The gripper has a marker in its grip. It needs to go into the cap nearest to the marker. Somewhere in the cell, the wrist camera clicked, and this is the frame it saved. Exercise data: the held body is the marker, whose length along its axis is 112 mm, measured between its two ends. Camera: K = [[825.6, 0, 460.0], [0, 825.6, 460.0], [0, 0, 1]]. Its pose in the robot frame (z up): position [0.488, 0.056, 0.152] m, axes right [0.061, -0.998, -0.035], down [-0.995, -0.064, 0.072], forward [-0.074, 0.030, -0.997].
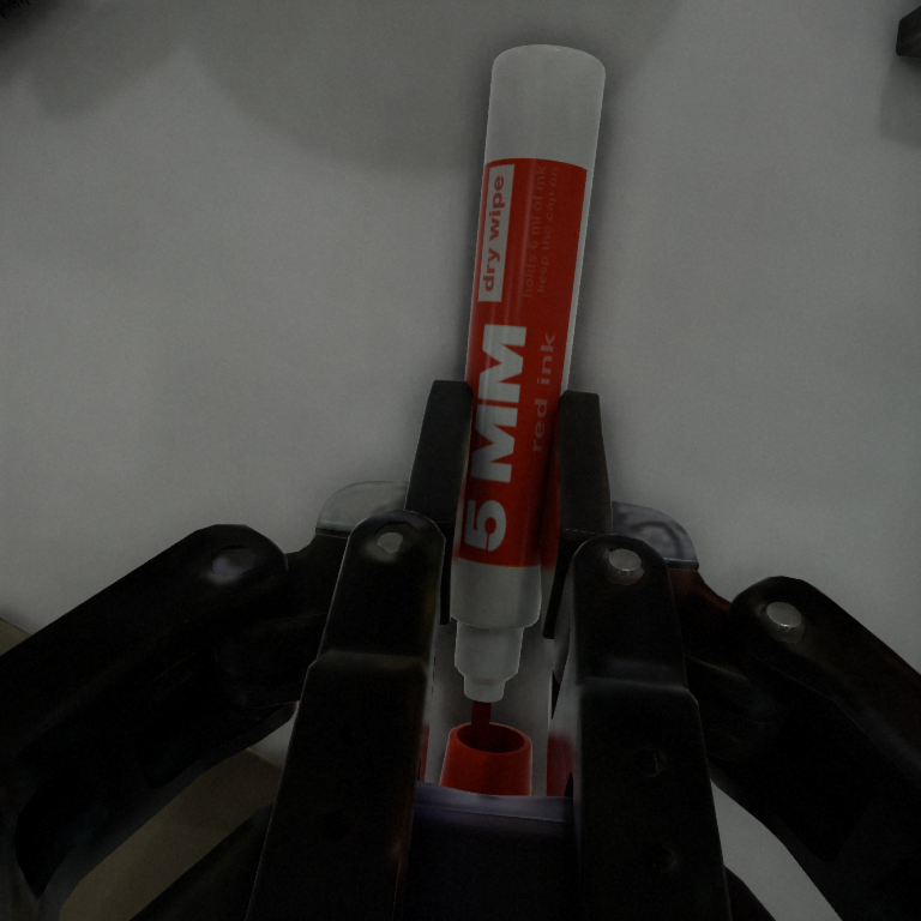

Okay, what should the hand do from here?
Move the marker 2.1 mm right. Then guide it straight in.
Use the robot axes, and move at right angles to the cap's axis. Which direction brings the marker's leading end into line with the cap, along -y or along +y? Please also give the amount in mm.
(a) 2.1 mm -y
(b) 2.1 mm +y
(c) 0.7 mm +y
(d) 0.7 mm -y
a
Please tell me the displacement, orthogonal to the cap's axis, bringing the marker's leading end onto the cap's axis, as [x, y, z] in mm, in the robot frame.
[-0.1, -2.1, -1.5]
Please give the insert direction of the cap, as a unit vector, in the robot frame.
[-1.00, 0.04, 0.00]
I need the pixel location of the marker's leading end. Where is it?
(479, 727)
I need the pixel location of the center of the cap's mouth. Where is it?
(490, 737)
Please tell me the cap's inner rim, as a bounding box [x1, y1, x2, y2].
[457, 724, 524, 752]
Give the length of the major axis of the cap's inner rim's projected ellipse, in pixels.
68
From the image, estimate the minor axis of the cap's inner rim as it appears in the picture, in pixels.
27
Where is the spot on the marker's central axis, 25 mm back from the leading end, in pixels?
(494, 588)
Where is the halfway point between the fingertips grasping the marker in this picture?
(509, 433)
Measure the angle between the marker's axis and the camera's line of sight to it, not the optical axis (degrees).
66
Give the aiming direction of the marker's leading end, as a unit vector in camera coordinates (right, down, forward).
[-0.10, 0.99, 0.11]
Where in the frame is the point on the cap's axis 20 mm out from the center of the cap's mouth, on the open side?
(502, 627)
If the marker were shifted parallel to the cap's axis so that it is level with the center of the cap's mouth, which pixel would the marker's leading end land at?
(478, 740)
